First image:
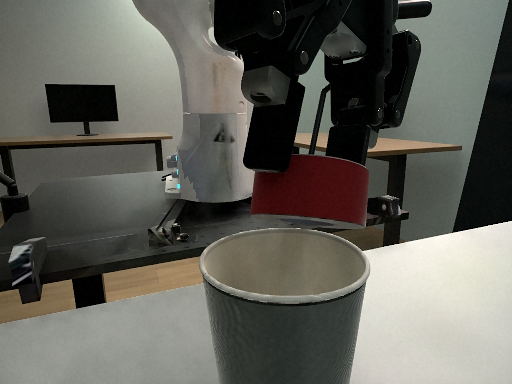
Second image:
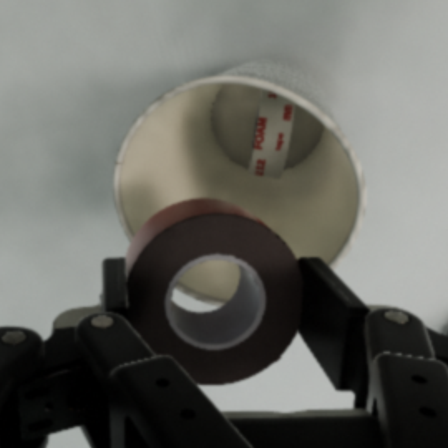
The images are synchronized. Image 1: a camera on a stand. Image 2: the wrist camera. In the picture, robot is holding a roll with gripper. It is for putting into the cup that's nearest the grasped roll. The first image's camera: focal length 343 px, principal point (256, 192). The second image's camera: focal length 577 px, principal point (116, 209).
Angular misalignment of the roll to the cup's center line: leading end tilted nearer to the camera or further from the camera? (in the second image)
further
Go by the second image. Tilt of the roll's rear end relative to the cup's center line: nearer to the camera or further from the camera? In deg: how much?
nearer, 17°
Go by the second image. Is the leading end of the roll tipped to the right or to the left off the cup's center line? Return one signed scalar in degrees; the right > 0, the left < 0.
-15
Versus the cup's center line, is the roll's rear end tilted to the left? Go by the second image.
no
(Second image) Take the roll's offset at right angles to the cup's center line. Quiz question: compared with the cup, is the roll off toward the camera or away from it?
Away from it
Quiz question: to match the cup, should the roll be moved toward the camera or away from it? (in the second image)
Toward it
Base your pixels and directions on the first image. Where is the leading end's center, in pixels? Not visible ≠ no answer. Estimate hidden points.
(306, 222)
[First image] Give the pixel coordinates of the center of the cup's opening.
(283, 256)
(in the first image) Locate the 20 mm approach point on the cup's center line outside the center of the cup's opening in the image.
(283, 220)
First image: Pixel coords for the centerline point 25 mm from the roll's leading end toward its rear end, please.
(311, 169)
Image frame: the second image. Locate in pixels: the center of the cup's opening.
(230, 199)
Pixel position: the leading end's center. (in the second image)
(202, 276)
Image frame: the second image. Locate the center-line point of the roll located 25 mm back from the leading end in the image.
(216, 302)
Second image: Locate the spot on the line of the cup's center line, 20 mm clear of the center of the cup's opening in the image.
(220, 221)
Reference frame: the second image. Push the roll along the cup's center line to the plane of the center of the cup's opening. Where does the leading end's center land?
(215, 246)
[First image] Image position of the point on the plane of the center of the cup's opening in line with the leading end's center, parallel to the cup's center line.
(305, 270)
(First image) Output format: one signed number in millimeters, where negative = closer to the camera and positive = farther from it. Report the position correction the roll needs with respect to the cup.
16
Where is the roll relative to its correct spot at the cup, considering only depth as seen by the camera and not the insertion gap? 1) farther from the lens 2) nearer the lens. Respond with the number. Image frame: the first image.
2
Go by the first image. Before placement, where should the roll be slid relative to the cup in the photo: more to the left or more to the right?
It should be slid more to the left.
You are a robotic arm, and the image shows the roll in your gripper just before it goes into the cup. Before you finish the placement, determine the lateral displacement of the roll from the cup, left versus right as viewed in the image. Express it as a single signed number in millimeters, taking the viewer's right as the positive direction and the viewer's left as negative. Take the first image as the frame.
+11 mm
